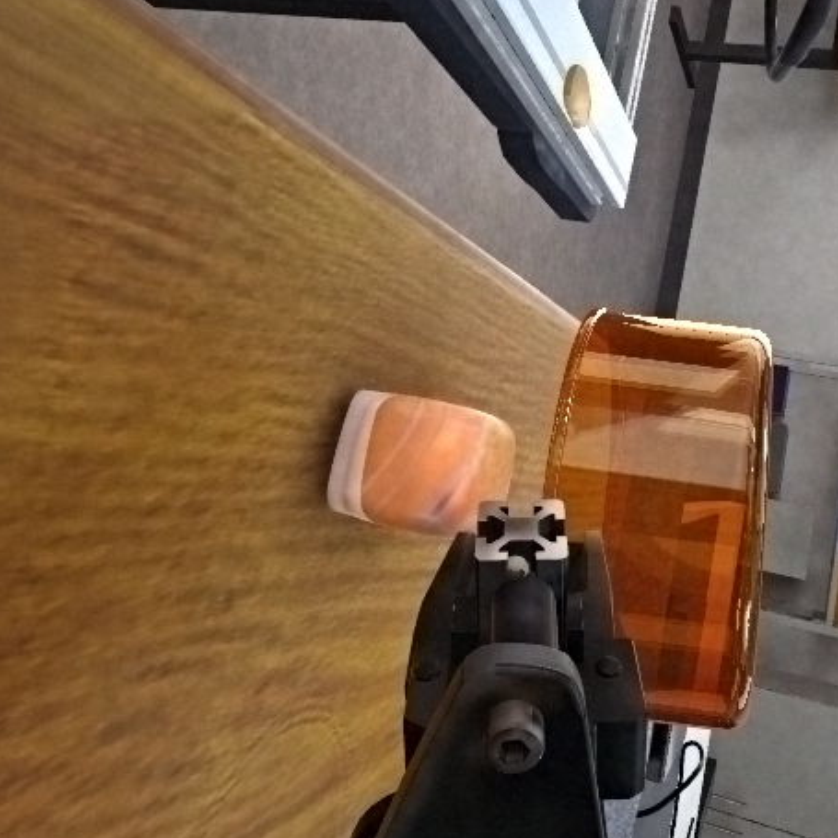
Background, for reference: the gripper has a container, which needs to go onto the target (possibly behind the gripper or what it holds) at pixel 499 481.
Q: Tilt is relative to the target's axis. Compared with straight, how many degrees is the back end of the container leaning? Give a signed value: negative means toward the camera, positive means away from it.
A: +4°
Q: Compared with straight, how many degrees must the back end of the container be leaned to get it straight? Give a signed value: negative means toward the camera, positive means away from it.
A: -4°
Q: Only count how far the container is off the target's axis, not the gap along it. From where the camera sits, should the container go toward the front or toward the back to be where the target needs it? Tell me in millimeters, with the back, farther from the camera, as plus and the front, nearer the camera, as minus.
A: +8.8 mm
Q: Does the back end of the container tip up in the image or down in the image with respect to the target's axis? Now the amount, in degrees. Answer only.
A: Up, 5 degrees
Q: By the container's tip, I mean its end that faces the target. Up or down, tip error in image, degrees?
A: Down 5°
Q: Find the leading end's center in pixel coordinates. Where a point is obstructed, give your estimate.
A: [580, 500]
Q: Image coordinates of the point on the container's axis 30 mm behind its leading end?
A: [718, 517]
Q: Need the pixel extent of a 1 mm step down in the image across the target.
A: 4.3
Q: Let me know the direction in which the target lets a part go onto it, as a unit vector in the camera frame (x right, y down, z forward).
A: [-0.94, -0.14, 0.30]
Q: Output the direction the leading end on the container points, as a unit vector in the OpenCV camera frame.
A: [-0.98, -0.07, 0.21]
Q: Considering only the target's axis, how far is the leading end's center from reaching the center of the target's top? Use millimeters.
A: 22.3 mm
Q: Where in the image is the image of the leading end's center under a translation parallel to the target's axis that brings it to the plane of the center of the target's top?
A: [486, 479]
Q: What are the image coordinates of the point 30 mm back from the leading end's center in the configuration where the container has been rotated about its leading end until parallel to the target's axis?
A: [716, 530]
